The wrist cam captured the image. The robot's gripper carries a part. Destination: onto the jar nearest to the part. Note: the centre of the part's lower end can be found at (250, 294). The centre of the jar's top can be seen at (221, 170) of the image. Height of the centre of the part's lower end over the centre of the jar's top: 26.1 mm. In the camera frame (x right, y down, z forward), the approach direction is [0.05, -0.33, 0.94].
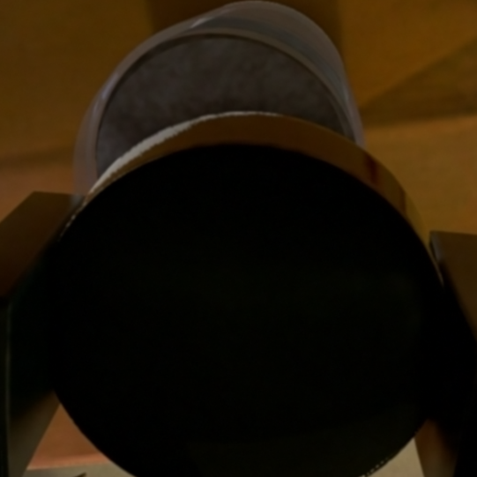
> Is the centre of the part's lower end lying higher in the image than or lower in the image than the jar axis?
lower
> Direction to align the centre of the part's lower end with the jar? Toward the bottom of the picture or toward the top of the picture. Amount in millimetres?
9 mm up
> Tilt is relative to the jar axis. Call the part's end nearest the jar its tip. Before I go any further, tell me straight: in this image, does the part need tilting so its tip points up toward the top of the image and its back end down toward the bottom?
No
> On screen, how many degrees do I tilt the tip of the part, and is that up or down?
6°, down
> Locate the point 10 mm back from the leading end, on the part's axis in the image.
(243, 334)
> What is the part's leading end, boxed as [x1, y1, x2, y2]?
[66, 111, 437, 447]
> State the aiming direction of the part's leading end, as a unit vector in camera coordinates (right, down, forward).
[0.06, -0.43, 0.90]
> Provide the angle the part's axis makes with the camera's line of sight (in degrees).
26
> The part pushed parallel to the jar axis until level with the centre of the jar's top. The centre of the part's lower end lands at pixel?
(261, 234)
